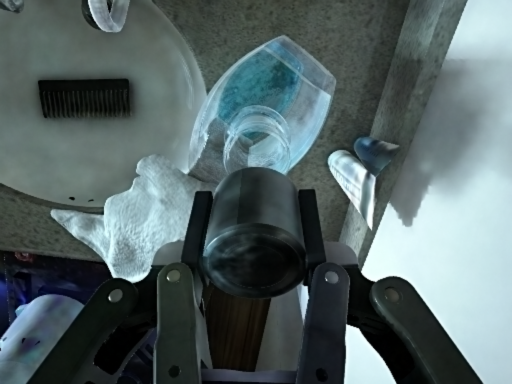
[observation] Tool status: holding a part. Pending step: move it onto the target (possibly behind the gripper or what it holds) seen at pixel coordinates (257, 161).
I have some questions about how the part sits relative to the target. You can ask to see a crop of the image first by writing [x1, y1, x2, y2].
[120, 80, 370, 330]
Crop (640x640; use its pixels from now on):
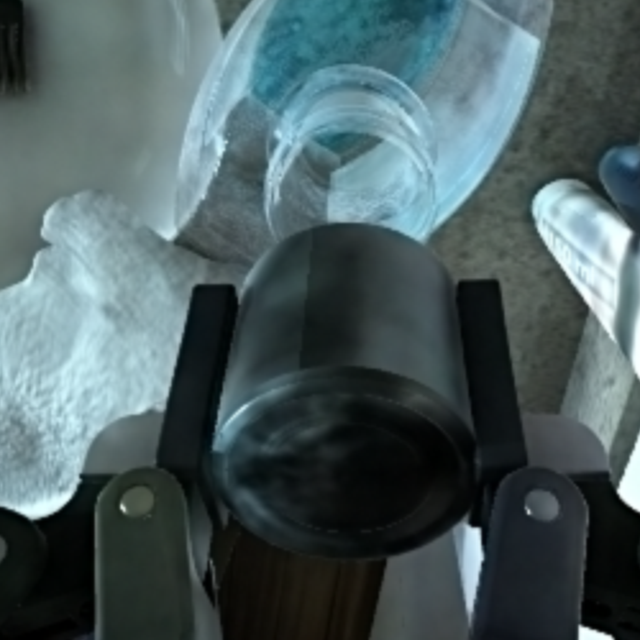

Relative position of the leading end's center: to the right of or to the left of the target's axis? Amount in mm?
0.1 mm left

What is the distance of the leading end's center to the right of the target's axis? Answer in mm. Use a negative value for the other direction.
-0.1

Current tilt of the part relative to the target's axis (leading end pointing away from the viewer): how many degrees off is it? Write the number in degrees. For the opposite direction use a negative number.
-8

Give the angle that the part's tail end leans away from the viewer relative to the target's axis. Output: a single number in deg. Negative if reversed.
8

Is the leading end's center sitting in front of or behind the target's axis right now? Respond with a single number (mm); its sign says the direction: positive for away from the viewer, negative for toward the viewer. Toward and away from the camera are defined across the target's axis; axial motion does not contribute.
17.1

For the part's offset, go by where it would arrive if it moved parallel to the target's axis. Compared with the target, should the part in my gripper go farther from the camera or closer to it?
It should go closer to the camera.

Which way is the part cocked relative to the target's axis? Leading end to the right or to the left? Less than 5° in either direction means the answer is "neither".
neither

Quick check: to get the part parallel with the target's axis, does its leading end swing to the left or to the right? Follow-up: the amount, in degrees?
1° left
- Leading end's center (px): [350, 315]
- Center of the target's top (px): [351, 207]
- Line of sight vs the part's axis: 36°
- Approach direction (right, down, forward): [0.01, -0.44, 0.90]
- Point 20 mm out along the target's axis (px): [351, 246]
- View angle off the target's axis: 20°
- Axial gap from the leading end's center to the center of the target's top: 14.0 mm
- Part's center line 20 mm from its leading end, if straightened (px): [349, 370]
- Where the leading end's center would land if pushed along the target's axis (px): [350, 284]
